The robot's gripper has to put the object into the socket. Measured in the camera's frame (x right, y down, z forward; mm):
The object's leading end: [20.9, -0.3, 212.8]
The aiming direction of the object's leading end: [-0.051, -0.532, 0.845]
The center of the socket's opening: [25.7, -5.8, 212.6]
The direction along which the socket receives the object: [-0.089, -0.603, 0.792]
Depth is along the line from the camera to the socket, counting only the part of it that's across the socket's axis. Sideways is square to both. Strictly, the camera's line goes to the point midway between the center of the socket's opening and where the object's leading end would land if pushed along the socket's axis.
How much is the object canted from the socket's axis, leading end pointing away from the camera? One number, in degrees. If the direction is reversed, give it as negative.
5
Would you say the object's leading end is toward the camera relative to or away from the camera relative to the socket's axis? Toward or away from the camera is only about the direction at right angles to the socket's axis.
away
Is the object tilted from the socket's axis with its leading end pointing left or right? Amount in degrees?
1° right
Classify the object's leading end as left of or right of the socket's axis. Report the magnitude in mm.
6.1 mm left
